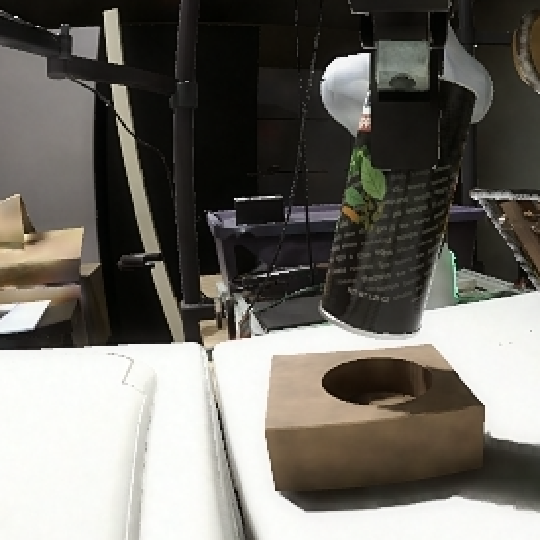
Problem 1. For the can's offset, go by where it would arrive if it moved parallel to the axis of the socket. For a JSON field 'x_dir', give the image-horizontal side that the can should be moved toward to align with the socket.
right
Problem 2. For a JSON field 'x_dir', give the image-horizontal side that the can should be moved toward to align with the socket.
right
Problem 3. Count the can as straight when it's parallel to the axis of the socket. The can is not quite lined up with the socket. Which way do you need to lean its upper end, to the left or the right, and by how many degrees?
To the left, 14°
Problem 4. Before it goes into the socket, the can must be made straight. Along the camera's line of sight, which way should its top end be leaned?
Away from the camera
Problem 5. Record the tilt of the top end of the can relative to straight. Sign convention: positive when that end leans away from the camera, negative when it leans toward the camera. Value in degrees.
-2°
